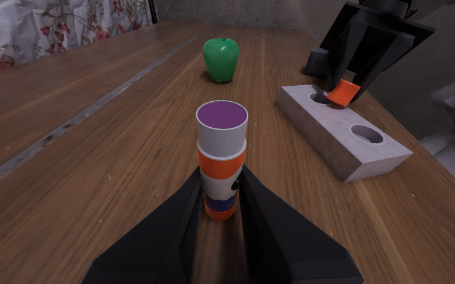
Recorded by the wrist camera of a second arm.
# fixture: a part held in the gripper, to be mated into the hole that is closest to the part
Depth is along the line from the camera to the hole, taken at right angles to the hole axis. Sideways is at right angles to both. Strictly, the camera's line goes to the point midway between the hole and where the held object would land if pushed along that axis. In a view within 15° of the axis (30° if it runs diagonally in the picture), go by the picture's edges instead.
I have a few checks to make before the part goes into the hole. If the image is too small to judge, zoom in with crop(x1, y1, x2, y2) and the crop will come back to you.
crop(280, 70, 380, 170)
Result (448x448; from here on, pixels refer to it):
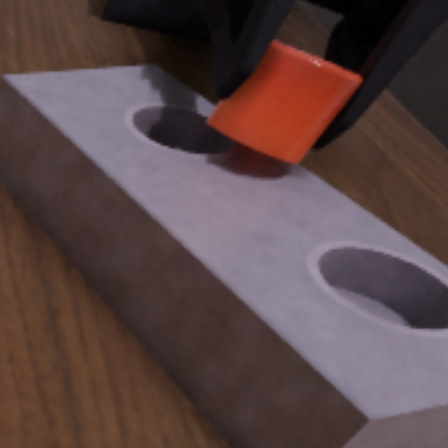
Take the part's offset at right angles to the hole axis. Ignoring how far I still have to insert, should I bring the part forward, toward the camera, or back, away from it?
I should bring it back.
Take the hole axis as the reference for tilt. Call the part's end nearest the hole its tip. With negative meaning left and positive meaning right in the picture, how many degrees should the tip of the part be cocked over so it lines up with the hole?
8°
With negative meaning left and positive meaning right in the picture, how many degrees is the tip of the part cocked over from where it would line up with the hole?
-8°
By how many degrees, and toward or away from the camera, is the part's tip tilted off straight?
16 degrees, toward the camera.
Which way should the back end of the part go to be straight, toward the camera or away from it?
Toward the camera, by 16°.
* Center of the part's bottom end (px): (251, 141)
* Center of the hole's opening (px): (182, 129)
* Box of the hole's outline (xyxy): [132, 106, 234, 154]
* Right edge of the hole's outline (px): (234, 145)
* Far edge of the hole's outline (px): (193, 111)
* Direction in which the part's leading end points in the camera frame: [-0.31, 0.77, 0.55]
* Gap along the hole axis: 5.4 mm
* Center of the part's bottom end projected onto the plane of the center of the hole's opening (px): (241, 157)
